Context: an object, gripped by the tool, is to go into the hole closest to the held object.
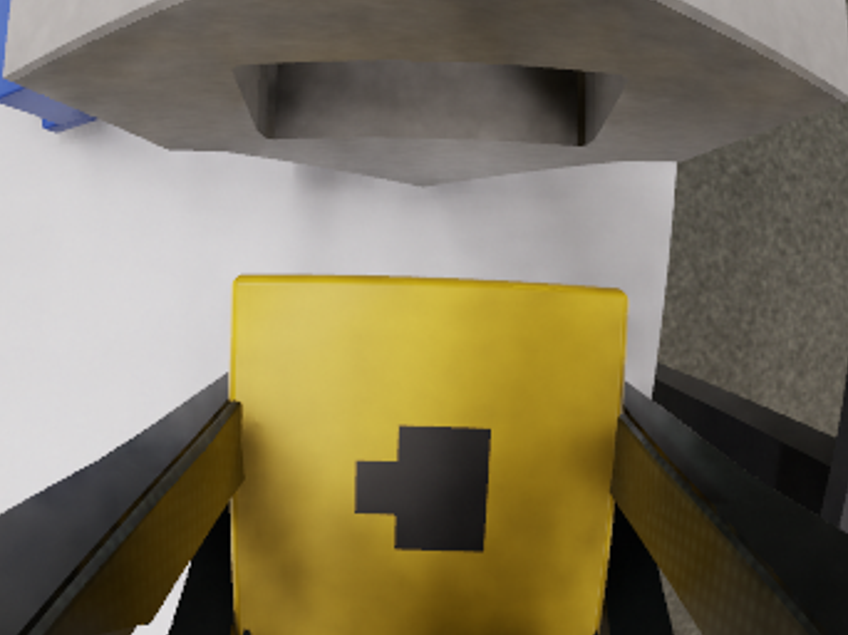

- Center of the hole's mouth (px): (428, 108)
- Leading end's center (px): (427, 287)
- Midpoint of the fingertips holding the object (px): (423, 407)
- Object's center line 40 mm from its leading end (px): (417, 567)
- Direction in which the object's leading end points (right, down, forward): [0.03, -0.99, -0.16]
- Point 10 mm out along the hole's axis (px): (426, 176)
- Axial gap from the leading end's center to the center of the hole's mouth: 25.7 mm
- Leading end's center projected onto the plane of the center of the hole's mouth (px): (431, 104)
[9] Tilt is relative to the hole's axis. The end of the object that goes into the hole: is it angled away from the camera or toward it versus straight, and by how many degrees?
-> Away from the camera, 4°
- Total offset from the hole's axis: 2.4 mm
